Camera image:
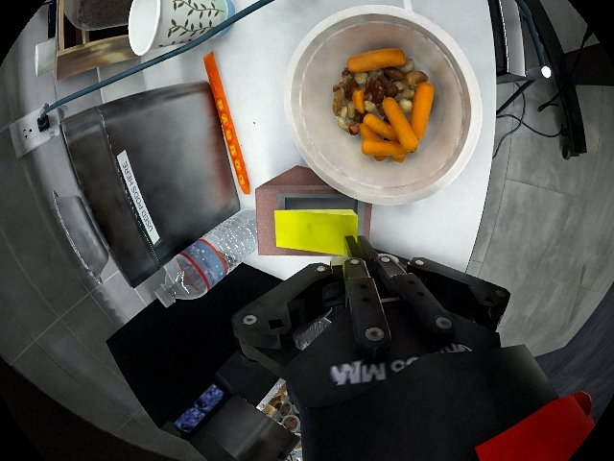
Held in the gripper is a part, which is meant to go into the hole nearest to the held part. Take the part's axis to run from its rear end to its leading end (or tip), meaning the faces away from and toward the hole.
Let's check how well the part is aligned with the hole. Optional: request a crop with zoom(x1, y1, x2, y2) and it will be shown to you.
zoom(230, 140, 420, 330)
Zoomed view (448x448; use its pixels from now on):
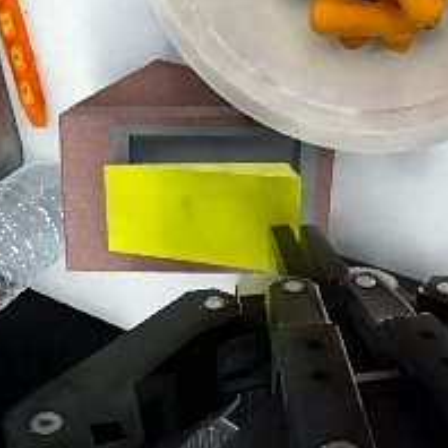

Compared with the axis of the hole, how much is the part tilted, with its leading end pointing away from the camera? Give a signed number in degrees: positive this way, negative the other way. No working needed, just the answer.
4

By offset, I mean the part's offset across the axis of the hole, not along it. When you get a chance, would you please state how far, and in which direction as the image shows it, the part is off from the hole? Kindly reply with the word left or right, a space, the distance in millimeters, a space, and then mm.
left 8 mm

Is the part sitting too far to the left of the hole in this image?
Yes

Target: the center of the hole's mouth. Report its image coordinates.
[215, 181]

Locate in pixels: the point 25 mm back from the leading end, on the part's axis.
[198, 227]

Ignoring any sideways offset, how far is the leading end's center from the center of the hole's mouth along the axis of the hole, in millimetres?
Hard to tell at this size: about 26 to 49 mm. A closer look would help.

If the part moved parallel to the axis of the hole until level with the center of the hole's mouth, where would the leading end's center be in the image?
[194, 182]
